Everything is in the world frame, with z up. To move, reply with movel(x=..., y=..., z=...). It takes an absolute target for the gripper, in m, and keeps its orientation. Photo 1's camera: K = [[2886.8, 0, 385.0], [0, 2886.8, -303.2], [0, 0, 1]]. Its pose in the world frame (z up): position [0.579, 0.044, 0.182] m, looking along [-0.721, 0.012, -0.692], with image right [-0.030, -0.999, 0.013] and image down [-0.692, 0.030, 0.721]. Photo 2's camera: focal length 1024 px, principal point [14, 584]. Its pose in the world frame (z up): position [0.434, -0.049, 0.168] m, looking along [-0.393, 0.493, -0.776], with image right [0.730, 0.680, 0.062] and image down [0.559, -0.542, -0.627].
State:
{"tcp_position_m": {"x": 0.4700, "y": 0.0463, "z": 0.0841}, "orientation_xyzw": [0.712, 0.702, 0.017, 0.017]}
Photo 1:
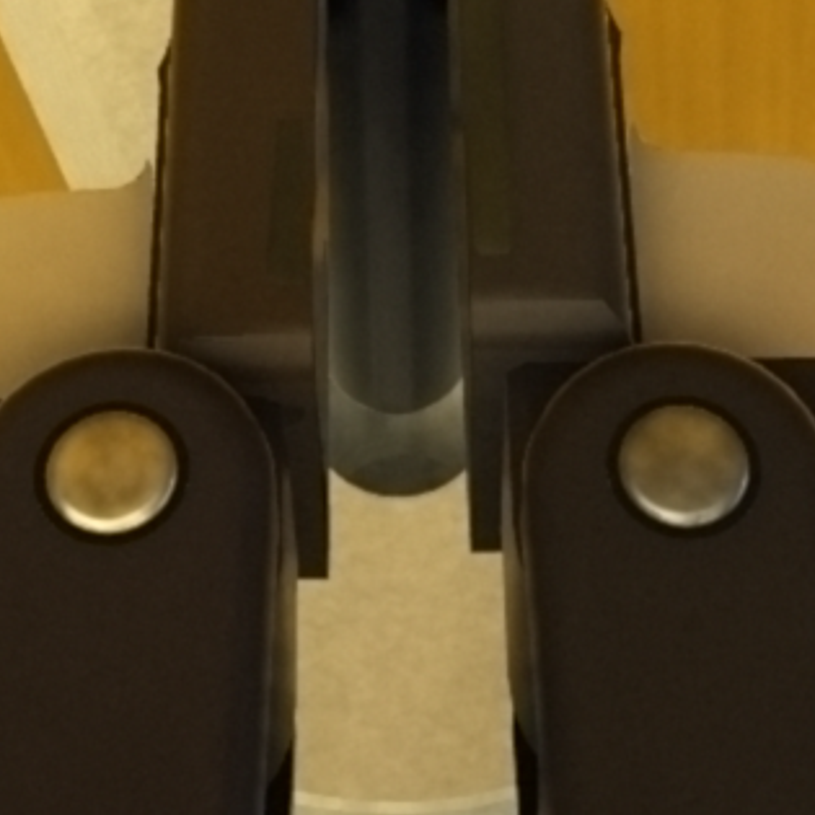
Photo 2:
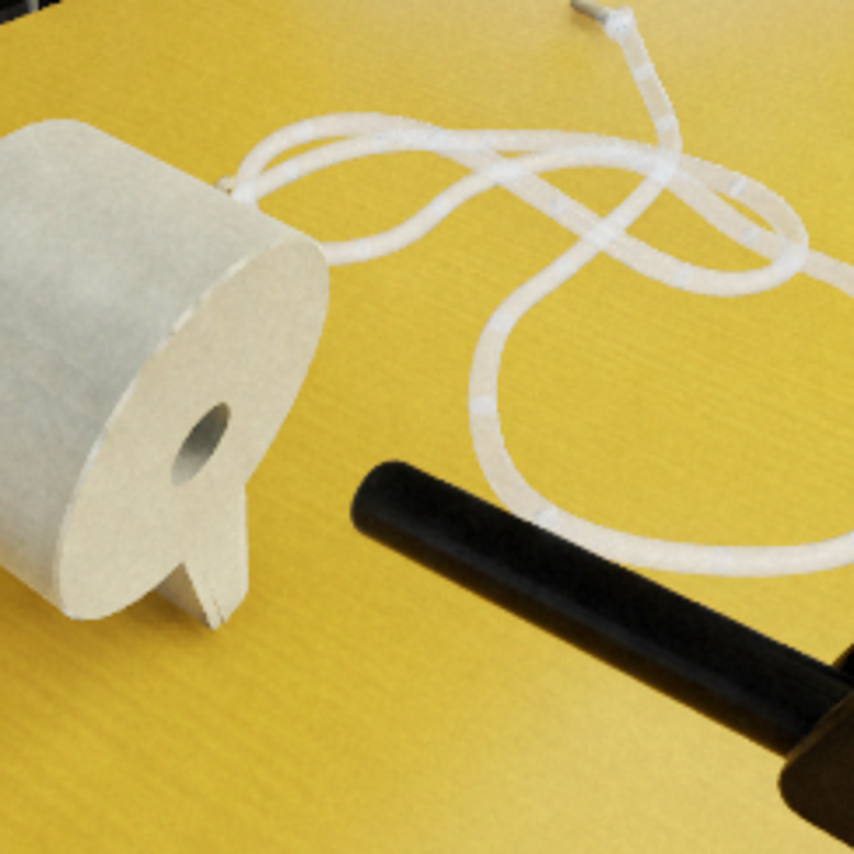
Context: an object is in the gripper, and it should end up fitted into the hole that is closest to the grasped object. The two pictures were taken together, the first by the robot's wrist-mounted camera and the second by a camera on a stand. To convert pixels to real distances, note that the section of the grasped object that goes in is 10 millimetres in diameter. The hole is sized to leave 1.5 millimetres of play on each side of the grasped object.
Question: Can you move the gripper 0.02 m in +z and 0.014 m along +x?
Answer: movel(x=0.4840, y=0.0463, z=0.1041)
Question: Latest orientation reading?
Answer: [0.712, 0.702, 0.017, 0.017]
